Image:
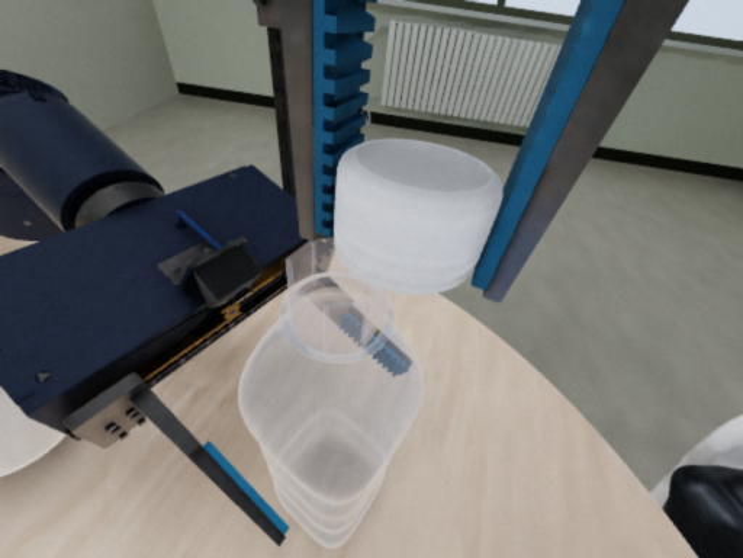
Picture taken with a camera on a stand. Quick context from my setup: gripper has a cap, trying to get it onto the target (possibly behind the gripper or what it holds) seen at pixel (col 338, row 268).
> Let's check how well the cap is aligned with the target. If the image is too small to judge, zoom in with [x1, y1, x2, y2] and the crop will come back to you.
[240, 30, 630, 420]
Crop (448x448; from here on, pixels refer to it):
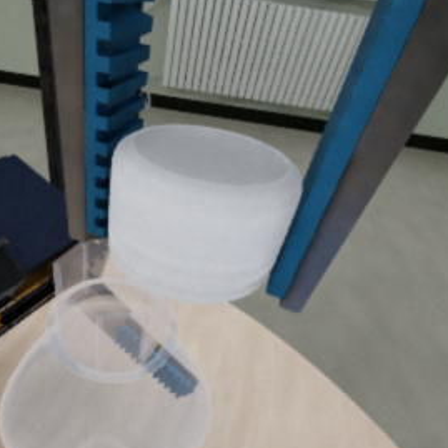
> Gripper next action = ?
Tilt the cap's top 5° to the near side, pivoting on its lower end. Shift the cap 15.0 mm left. Then slide it straight on.
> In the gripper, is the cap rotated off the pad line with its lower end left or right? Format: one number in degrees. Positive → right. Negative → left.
0
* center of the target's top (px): (114, 273)
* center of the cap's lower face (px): (187, 256)
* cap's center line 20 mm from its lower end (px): (208, 161)
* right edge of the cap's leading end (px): (262, 267)
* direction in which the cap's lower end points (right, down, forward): [-0.12, 0.77, 0.63]
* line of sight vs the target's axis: 47°
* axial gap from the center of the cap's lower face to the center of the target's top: 7.6 mm
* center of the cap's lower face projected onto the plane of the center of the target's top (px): (181, 282)
